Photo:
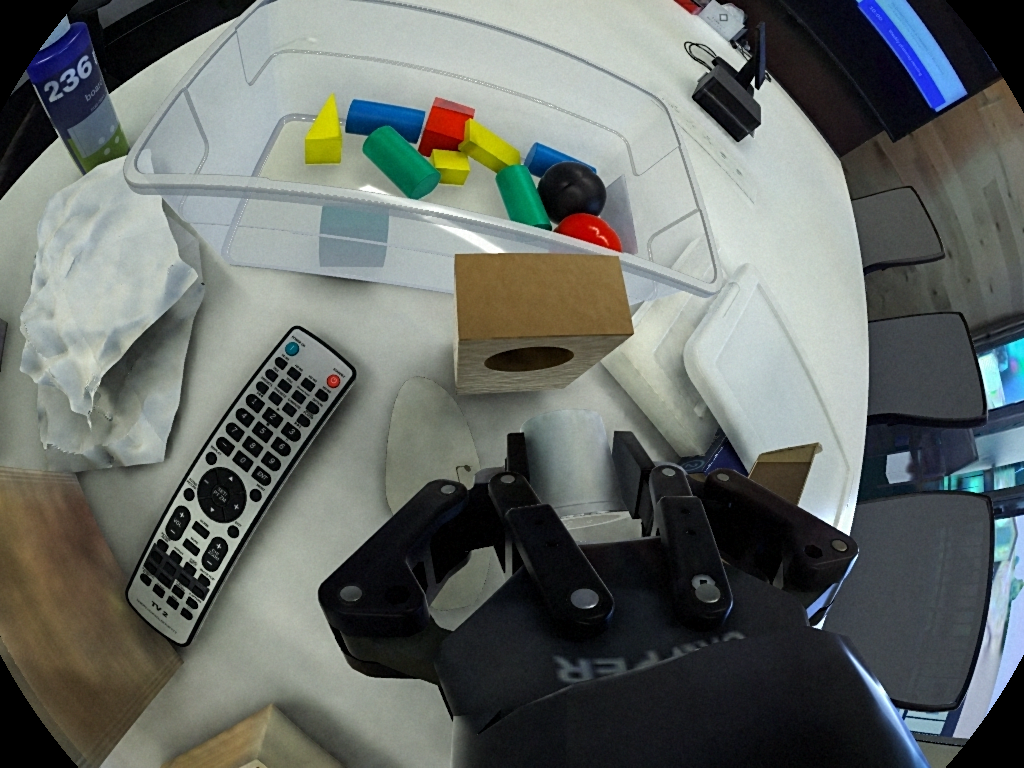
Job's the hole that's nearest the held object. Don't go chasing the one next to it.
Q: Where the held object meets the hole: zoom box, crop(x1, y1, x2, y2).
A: crop(380, 300, 660, 580)
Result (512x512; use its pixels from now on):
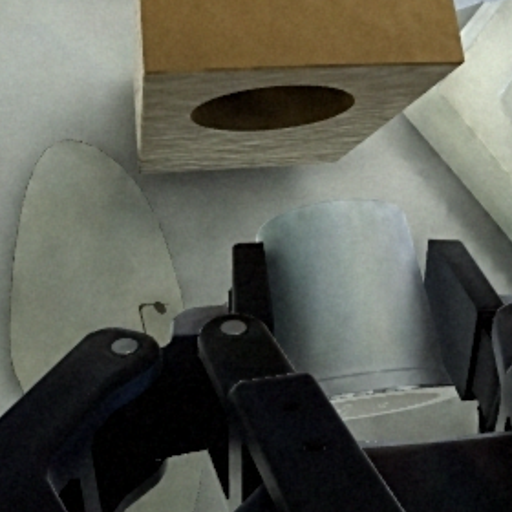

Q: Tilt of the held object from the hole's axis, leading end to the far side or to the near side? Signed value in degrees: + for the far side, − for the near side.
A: 15

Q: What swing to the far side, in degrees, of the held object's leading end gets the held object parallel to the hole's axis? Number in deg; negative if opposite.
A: -15

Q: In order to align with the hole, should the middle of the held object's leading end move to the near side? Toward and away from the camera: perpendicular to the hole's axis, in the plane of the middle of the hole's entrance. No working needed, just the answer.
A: no

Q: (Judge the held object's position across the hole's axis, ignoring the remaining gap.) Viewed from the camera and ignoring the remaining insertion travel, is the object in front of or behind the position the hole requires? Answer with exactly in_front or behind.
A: in_front

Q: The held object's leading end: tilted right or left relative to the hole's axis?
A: left

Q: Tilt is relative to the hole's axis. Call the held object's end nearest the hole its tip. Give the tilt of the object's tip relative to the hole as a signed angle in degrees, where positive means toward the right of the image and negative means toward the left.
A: -2°

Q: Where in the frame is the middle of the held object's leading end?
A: (330, 227)

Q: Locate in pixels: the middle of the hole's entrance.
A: (272, 110)

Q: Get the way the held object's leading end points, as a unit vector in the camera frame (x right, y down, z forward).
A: [-0.09, -0.89, 0.45]

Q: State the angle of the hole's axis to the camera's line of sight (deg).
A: 75°

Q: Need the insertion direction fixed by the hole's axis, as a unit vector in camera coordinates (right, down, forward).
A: [-0.09, -0.97, 0.21]

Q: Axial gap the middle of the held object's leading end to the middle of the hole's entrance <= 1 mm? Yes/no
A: no

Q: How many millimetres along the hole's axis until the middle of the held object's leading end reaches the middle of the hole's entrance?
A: 31.9 mm

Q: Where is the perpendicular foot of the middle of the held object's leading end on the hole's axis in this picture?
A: (285, 233)

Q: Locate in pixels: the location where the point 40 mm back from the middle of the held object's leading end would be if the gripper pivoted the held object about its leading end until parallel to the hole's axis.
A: (346, 390)

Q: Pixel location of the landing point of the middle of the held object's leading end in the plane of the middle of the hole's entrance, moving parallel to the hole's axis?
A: (316, 101)

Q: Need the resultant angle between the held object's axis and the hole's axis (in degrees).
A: 15°
